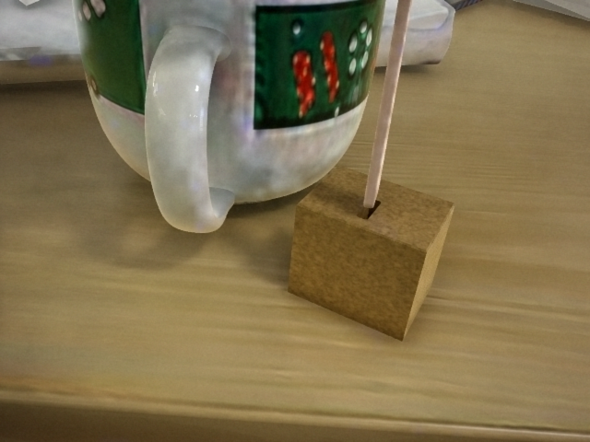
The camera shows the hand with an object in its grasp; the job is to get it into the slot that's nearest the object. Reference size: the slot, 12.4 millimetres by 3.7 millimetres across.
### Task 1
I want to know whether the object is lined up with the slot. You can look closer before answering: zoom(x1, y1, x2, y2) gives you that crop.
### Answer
zoom(290, 90, 460, 260)
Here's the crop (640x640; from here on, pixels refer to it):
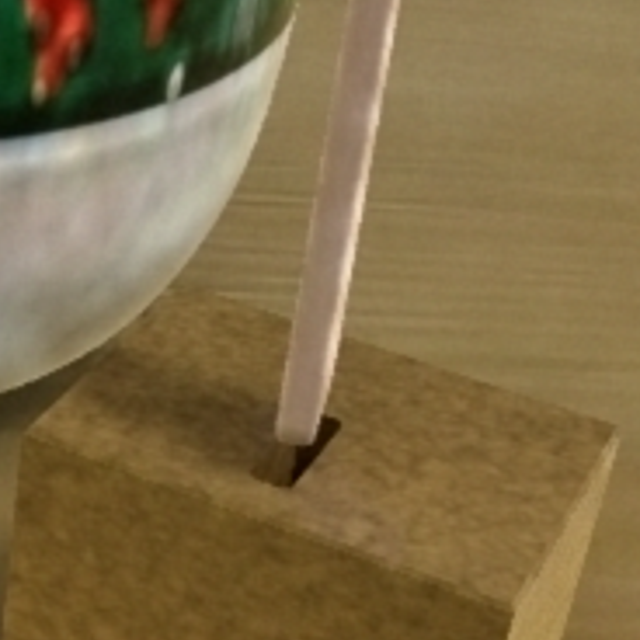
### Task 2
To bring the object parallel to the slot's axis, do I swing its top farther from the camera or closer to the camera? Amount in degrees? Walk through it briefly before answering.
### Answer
If it were straight, the object would be seen about 59° from end-on
It's seen about 58° from end-on
Its top leans 59 - 58 = 1° closer to the camera, so its leading end points farther from the camera
Final answer: farther, 1 degree
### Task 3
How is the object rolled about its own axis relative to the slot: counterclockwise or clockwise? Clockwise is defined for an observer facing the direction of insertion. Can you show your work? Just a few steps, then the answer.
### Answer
Across its leading end, its midline runs from [282, 417] to [319, 424]
Matched to the slot, that would run from [284, 415] to [318, 426]
So it's rolled about 13° counterclockwise
Final answer: counterclockwise
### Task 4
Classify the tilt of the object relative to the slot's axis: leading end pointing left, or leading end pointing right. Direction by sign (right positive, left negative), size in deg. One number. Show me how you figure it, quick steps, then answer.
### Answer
Leading end at [301, 420]
30 mm back along its center line: [361, 74]
If it were straight, that would be at [367, 72]
The difference has a component of 5.2 px left
At about 13.94 px/mm, that's 5.2 / 13.94 = 0.4 mm
Its top leans asin(0.4 / 30) = 1° that way, so its leading end points right
Final answer: 1
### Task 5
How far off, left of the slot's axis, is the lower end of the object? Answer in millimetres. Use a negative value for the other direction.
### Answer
0.1
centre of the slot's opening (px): [297, 448]
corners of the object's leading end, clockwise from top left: [294, 383], [330, 391], [308, 460], [271, 452]
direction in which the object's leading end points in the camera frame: [-0.07, 0.81, 0.58]
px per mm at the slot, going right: 12.4
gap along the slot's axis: 2.7 mm
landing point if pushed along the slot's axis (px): [296, 448]
